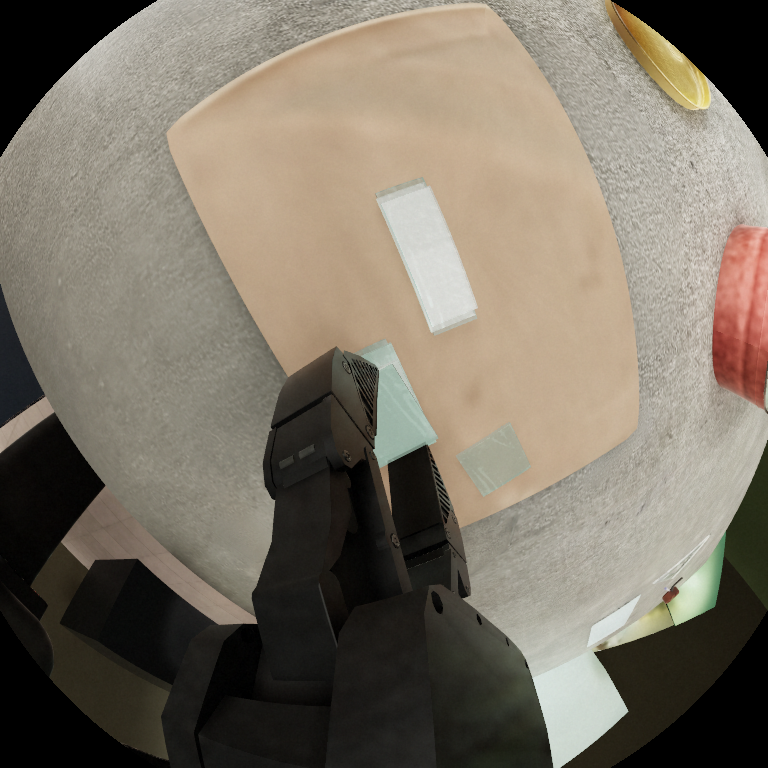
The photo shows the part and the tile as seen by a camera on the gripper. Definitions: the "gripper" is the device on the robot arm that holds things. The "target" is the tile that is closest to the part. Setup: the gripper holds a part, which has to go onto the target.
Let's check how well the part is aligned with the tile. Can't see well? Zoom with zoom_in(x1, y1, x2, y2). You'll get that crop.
zoom_in(280, 330, 450, 500)
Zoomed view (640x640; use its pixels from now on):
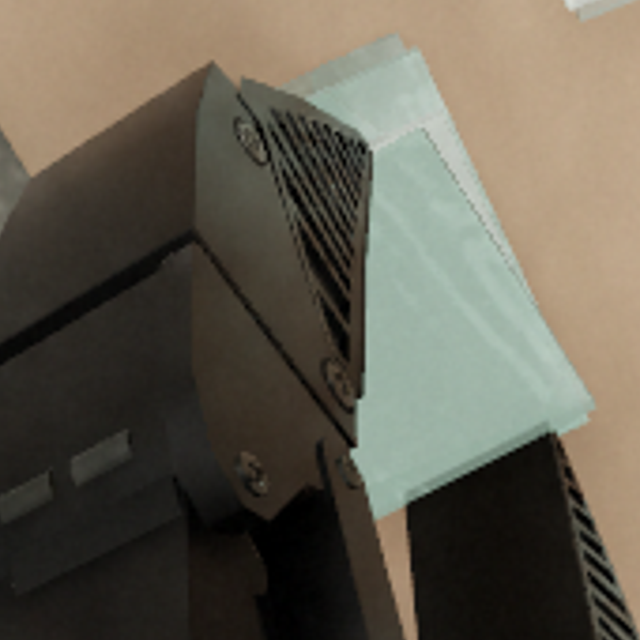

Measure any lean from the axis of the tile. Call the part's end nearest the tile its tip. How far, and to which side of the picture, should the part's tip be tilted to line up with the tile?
3° to the left

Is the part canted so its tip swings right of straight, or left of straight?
Right

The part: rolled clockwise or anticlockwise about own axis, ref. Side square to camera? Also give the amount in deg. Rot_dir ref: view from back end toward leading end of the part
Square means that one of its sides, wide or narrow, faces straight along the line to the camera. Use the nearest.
30 degrees anticlockwise

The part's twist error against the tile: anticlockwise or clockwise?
The twist error is anticlockwise.

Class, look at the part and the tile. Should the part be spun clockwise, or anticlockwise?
clockwise

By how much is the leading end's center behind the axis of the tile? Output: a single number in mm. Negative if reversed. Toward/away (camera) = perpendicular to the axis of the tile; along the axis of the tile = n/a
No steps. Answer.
0.3
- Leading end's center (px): (387, 339)
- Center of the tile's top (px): (382, 324)
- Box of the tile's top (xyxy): [171, 112, 574, 503]
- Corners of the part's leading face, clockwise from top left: (169, 273), (422, 124), (593, 397), (358, 517)
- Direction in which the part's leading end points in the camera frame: [-0.02, -0.38, 0.93]
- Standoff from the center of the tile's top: 4.4 mm
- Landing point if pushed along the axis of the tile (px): (385, 325)
